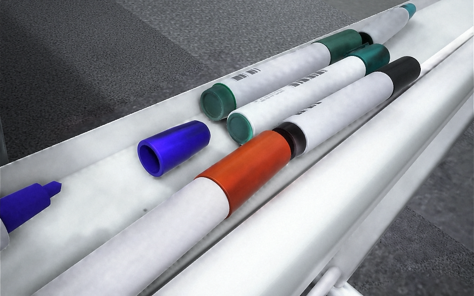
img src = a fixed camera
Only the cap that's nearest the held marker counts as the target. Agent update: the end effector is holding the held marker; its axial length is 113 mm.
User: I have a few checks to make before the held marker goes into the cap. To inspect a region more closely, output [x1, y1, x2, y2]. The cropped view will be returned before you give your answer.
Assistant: [0, 36, 260, 296]
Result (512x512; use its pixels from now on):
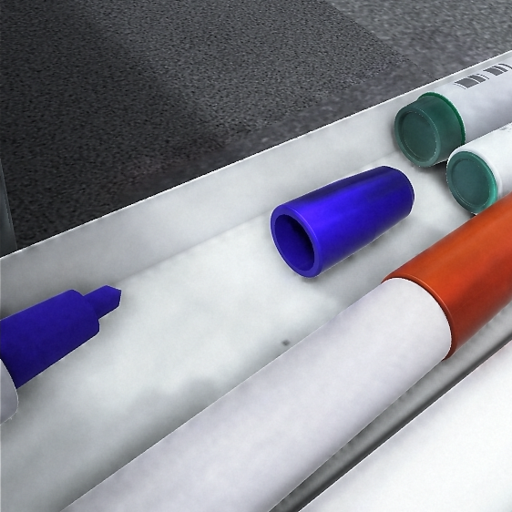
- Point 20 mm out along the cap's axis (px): [203, 289]
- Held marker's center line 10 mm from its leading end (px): [64, 322]
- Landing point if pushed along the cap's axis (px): [288, 210]

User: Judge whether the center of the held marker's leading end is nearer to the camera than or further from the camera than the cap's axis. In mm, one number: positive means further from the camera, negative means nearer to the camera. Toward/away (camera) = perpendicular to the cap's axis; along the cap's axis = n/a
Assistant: -4.0

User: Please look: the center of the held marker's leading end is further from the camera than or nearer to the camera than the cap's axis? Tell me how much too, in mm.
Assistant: 4.0 mm nearer

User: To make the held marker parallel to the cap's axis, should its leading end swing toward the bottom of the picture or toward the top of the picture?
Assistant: Down

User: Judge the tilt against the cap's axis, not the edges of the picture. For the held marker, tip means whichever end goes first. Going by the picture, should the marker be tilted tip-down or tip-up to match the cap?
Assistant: tip-down
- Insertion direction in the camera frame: [0.65, -0.39, 0.65]
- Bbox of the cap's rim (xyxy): [274, 214, 314, 270]
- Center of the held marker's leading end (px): [121, 290]
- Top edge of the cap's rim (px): [279, 215]
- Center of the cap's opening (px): [294, 242]

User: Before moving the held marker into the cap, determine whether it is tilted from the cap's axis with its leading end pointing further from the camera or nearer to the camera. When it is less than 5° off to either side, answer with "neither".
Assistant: Further
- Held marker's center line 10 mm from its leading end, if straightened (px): [59, 320]
